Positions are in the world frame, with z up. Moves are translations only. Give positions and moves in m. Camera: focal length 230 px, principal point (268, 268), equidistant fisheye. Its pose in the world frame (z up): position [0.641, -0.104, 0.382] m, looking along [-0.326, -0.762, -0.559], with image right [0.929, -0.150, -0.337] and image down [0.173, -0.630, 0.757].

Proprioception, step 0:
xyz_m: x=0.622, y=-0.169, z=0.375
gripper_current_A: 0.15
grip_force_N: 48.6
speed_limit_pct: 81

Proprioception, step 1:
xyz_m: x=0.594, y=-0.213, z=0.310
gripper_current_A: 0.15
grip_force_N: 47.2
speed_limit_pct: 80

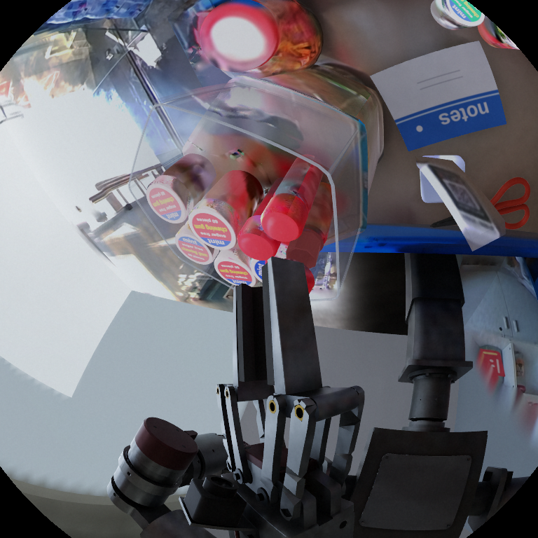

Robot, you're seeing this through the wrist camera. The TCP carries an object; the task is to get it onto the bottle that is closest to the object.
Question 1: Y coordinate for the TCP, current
-0.213
